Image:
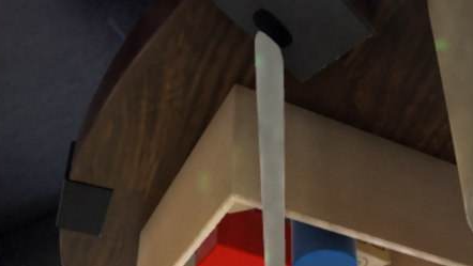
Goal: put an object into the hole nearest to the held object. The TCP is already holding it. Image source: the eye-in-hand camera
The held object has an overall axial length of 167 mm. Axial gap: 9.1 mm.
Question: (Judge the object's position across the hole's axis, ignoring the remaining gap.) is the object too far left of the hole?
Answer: yes

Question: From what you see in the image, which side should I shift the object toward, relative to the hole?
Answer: The right

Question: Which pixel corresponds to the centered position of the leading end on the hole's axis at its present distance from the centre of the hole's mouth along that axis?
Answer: [273, 46]

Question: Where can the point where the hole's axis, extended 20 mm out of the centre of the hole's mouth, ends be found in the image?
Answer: [273, 67]

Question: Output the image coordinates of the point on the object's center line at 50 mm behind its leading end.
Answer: [271, 155]

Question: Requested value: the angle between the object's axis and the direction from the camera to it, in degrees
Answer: 43°

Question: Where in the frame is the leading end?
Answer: [268, 41]

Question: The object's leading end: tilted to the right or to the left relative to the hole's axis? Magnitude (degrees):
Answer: left, 1°

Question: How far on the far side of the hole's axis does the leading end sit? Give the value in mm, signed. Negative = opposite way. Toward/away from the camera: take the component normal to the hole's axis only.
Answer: -2.2

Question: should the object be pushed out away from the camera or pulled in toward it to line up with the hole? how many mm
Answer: pushed out away from the camera, 2.2 mm

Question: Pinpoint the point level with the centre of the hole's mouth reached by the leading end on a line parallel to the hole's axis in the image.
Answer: [268, 24]

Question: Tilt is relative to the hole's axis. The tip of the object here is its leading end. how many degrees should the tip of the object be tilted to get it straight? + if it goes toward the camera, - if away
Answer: -4°
